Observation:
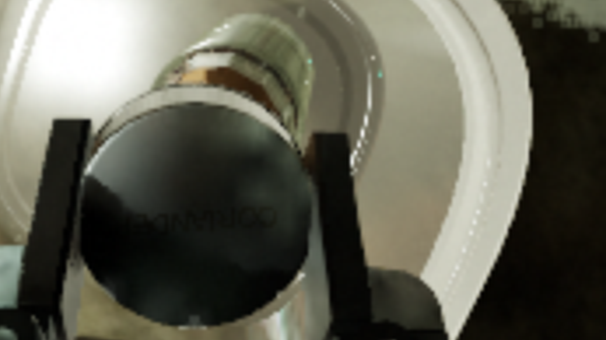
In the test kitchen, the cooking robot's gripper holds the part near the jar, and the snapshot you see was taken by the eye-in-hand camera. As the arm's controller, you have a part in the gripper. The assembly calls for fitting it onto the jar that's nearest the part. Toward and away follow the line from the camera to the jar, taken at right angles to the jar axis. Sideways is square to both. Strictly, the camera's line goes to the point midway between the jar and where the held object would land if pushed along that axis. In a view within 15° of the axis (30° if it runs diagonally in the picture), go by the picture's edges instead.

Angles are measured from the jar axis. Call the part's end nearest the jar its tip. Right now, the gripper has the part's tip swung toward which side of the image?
Left
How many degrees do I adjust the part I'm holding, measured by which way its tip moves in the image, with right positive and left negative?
10°
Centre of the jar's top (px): [212, 137]
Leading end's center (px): [193, 192]
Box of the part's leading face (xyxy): [80, 81, 307, 295]
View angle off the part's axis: 20 degrees
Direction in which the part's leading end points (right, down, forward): [0.00, -0.24, 0.97]
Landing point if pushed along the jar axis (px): [220, 145]
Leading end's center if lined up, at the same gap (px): [184, 182]
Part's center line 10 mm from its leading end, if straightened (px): [183, 210]
